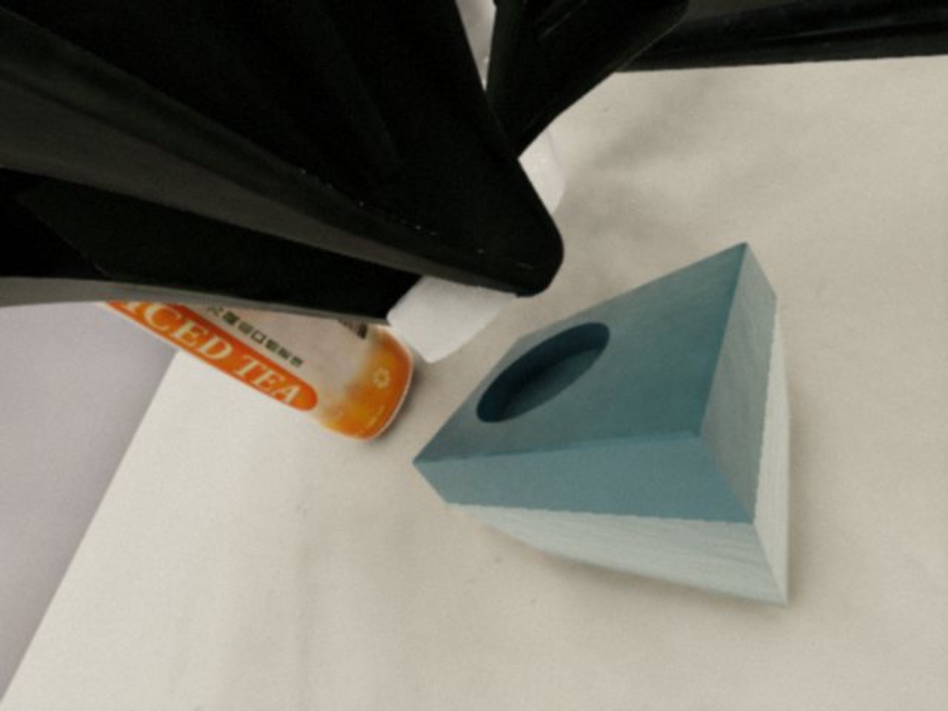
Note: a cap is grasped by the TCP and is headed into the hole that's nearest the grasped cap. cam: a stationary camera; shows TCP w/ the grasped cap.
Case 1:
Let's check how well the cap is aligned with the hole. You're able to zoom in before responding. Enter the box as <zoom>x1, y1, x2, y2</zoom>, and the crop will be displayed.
<zoom>370, 230, 730, 590</zoom>
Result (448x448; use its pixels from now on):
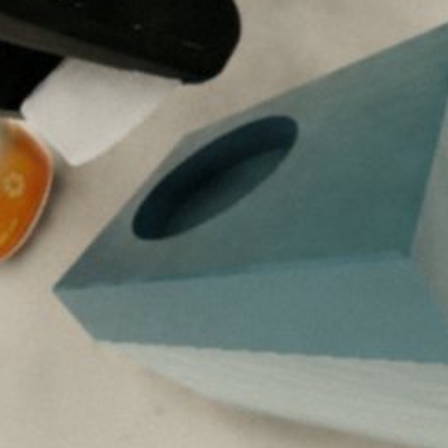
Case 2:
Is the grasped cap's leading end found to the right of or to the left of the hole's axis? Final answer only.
left
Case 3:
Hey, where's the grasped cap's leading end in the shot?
x=134, y=101
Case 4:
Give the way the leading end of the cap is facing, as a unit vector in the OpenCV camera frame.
[0.67, 0.69, 0.26]
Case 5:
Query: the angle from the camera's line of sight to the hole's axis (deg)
71
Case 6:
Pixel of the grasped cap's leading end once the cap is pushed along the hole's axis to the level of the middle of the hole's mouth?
x=197, y=187
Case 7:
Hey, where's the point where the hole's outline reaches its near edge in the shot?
x=234, y=204
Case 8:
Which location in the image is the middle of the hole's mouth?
x=209, y=174
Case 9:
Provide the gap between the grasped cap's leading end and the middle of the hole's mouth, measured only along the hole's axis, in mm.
19.0
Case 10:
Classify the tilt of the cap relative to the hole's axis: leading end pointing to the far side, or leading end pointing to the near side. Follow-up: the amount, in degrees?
5 degrees to the far side
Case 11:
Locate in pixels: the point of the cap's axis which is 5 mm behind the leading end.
x=114, y=79
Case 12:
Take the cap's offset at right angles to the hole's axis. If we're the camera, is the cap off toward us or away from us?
toward us
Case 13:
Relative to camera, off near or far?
Near
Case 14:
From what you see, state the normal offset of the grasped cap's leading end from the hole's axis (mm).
3.8
